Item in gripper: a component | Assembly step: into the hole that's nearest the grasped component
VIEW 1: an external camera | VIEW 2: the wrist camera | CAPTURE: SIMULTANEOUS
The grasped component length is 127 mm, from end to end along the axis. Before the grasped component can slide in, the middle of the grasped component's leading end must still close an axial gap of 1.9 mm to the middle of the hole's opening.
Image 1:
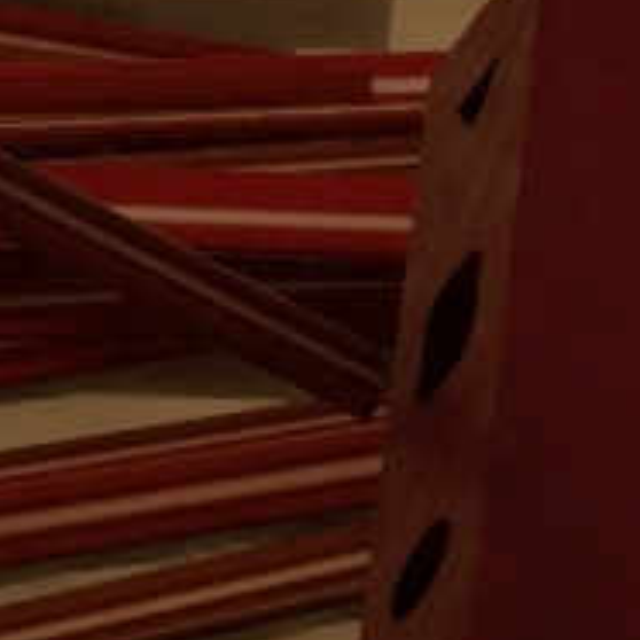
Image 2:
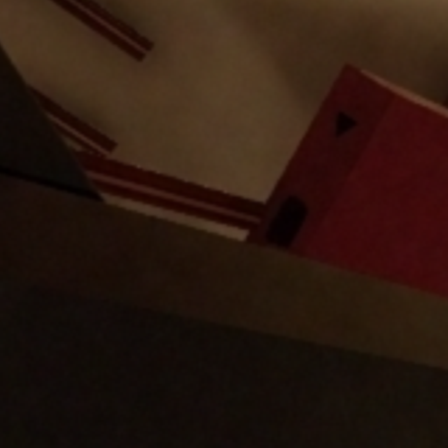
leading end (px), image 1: [374, 386]
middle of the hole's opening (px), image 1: [449, 325]
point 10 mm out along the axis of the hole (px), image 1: [298, 246]
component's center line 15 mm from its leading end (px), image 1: [147, 269]
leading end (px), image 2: [259, 217]
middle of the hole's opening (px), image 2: [286, 223]
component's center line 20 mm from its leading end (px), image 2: [187, 197]
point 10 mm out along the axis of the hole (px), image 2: [252, 213]
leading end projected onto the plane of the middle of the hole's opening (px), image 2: [265, 219]
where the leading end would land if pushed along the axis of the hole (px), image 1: [404, 401]

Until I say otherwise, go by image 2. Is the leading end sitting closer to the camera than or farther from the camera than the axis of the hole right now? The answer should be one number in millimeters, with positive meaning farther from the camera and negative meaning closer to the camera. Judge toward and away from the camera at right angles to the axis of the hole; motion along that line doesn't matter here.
5

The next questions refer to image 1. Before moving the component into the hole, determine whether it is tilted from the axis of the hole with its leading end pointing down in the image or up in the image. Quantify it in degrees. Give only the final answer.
0.0°
